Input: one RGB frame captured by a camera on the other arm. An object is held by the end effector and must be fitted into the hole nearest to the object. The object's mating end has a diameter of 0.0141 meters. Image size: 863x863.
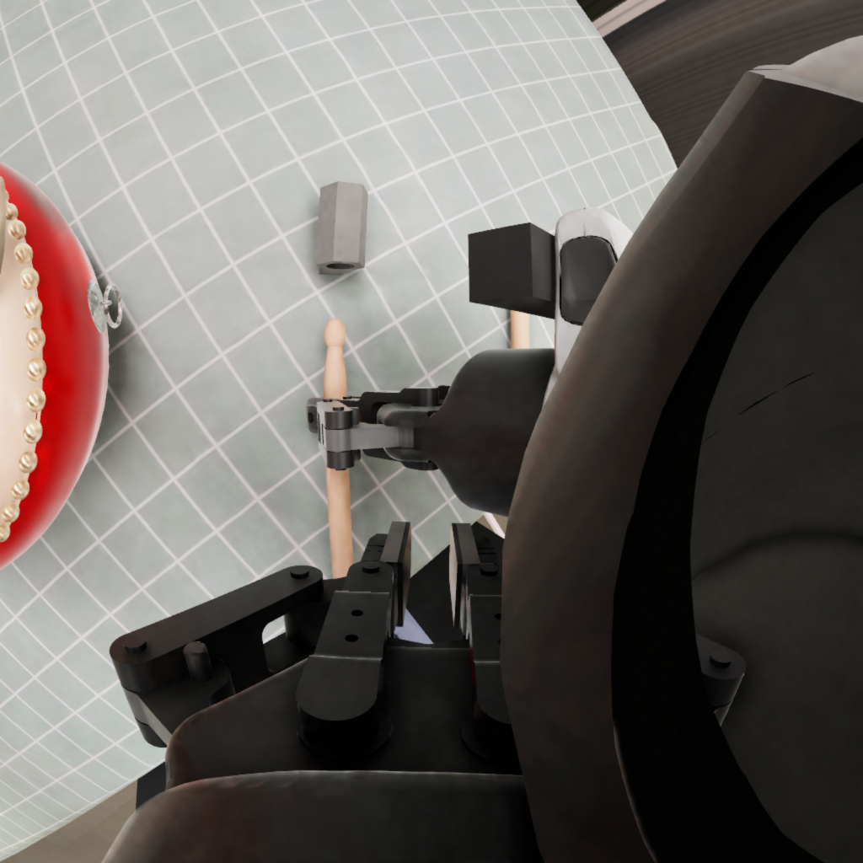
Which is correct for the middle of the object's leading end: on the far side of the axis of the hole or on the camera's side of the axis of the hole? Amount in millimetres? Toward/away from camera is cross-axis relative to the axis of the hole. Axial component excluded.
Hard to tell from this view: probably between 8.0 mm to the camera's side and 5.0 mm to the far side. A closer look or another angle would help.
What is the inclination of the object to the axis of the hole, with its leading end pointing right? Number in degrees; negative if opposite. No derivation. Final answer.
-0.9
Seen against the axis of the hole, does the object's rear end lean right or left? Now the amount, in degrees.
0.9° right
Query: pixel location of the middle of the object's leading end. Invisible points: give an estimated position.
(334, 318)
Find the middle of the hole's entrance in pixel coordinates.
(340, 266)
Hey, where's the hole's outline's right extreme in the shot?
(354, 266)
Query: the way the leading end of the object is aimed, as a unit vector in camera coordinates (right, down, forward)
[0.01, -0.99, -0.17]
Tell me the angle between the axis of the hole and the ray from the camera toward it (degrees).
78.0
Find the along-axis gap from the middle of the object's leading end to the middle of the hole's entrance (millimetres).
33.8
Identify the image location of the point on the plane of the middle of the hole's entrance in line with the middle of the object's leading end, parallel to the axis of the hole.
(336, 266)
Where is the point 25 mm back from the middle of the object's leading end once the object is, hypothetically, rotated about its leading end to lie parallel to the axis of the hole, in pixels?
(334, 357)
